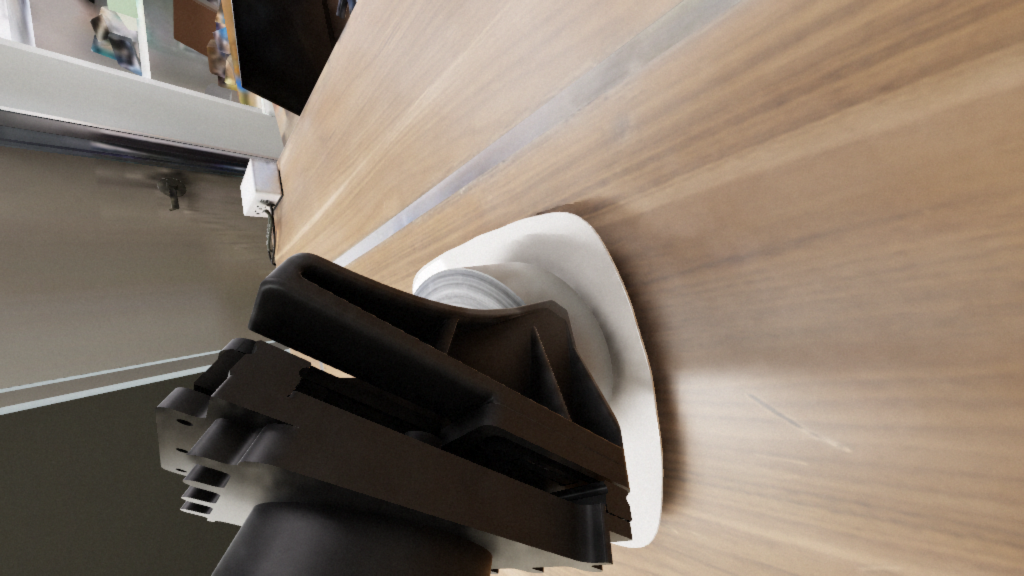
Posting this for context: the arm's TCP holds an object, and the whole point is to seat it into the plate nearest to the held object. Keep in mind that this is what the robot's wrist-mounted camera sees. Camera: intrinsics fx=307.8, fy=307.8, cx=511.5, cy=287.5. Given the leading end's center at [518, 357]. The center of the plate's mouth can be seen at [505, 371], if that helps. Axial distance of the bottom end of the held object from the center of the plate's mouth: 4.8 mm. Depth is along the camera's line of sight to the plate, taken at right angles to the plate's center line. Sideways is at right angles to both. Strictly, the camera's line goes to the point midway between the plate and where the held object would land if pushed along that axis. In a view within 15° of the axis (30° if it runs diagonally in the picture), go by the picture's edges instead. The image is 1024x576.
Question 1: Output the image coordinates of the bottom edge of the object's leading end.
[561, 452]
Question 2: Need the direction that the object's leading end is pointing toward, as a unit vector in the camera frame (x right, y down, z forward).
[0.61, -0.13, 0.78]
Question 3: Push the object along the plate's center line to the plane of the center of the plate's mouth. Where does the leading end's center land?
[522, 356]
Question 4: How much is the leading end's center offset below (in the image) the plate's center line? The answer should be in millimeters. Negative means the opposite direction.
-5.3
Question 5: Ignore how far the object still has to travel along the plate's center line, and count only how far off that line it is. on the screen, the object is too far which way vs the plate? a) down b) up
b
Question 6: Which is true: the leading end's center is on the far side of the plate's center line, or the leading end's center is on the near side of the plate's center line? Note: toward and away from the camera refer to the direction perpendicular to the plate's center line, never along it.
near side
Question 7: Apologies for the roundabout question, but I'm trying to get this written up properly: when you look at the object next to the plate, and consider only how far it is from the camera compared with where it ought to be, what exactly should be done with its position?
Move it farther from the camera
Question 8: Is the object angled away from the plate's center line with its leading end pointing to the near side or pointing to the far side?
far side
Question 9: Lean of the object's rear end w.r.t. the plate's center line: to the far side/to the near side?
near side
